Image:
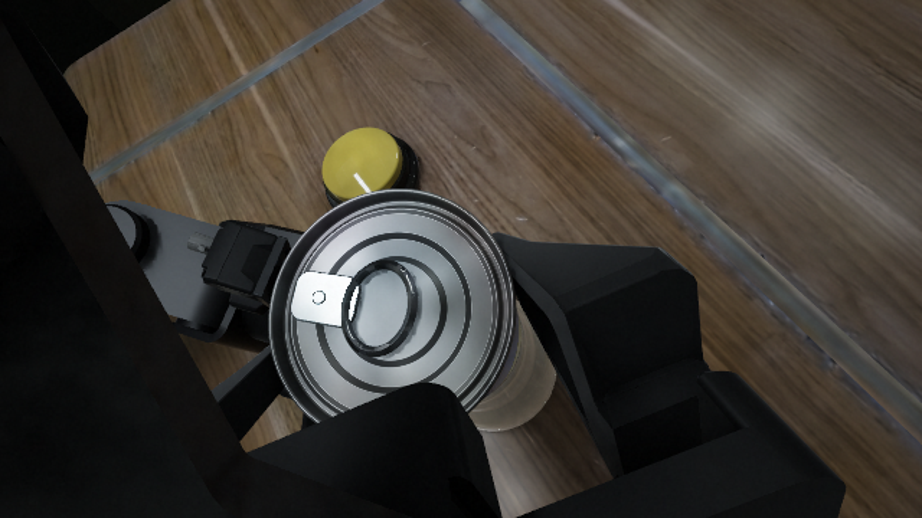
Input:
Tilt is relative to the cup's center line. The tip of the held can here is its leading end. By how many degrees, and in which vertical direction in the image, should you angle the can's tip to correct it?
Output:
6° down
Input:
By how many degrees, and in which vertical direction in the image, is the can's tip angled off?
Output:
6° up
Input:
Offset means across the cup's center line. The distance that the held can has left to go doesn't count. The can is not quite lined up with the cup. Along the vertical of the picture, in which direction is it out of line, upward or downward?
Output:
Upward
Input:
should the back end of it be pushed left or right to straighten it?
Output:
left
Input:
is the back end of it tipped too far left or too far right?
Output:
right
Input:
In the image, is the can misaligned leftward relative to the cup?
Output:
Yes
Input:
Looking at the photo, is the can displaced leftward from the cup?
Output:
Yes
